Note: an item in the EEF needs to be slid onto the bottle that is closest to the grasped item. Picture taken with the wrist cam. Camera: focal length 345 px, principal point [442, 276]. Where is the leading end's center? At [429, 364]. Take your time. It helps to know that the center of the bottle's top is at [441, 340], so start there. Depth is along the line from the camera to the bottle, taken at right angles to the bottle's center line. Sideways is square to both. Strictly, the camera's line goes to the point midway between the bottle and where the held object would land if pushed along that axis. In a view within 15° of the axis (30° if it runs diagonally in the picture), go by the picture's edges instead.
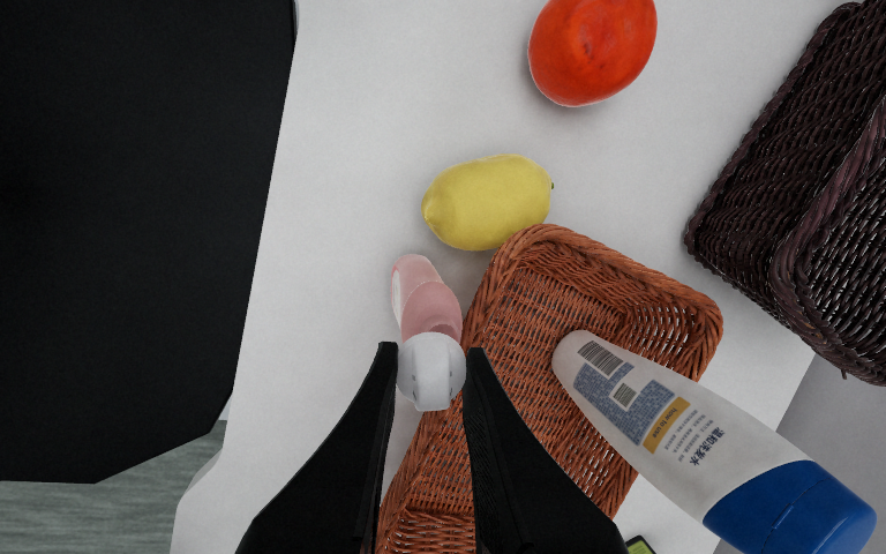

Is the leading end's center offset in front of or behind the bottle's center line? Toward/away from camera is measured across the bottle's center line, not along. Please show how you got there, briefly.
Leading end at [429, 364], bottle at [441, 340]
Gap along the axis ≈ 25.3 mm
Pushed straight on, it lands at [420, 337]
Its miss has a component of 11.1 px toward the viewer
Scale that way ≈ 1.93 px/mm
Offset = 11.1 / 1.93 = 5.8 mm
So: in front

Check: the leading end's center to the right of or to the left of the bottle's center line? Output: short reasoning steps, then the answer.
Leading end at [429, 364], bottle at [441, 340]
Gap along the axis ≈ 25.3 mm
Pushed straight on, it lands at [420, 337]
Its miss has a component of 18.6 px to the left
Scale that way ≈ 2.15 px/mm
Offset = 18.6 / 2.15 = 8.7 mm
So: left

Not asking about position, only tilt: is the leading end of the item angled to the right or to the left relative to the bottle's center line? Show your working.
Leading end at [429, 364]
10 mm back along its center line: [431, 377]
If it were straight, that would be at [434, 377]
The difference has a component of 3.2 px to the left
At about 2.75 px/mm, that's 3.2 / 2.75 = 1.2 mm
Its rear end leans asin(1.2 / 10) = 7° that way, so its leading end points to the right
So: right

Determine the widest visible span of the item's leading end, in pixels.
72

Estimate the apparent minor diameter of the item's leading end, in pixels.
63

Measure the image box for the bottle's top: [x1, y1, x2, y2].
[421, 321, 460, 358]

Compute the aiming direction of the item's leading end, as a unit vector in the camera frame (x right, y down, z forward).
[-0.10, -0.27, 0.96]

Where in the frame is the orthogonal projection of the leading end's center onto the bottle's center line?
[454, 366]
